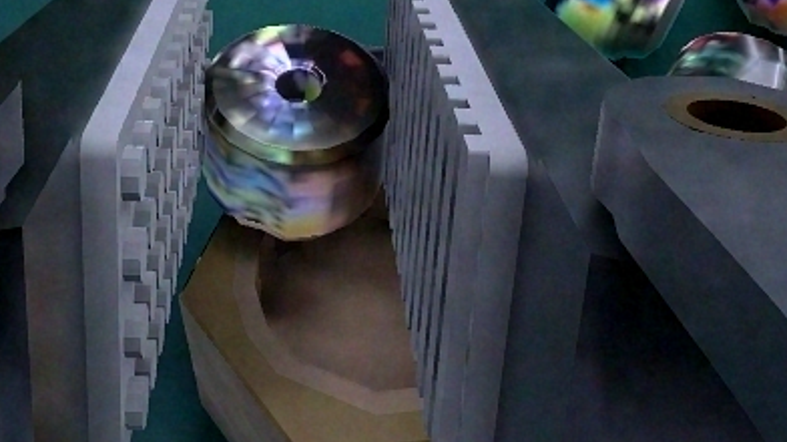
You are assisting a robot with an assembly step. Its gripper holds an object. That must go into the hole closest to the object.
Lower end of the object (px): [289, 191]
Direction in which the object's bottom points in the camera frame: [-0.01, 0.68, 0.73]
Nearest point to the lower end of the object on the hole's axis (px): [377, 269]
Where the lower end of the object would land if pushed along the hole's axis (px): [289, 195]
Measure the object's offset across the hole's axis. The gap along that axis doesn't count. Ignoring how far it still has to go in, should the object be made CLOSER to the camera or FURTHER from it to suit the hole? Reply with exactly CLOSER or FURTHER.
CLOSER
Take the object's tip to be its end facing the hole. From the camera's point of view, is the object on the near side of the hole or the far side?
The far side.
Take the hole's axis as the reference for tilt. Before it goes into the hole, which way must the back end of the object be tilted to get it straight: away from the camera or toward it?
The back end must be tilted 7° toward the camera.
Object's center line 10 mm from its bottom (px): [294, 130]
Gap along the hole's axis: 0.9 mm
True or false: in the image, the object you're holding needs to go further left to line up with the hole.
False
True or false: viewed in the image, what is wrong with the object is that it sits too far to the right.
False
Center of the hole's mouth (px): [376, 273]
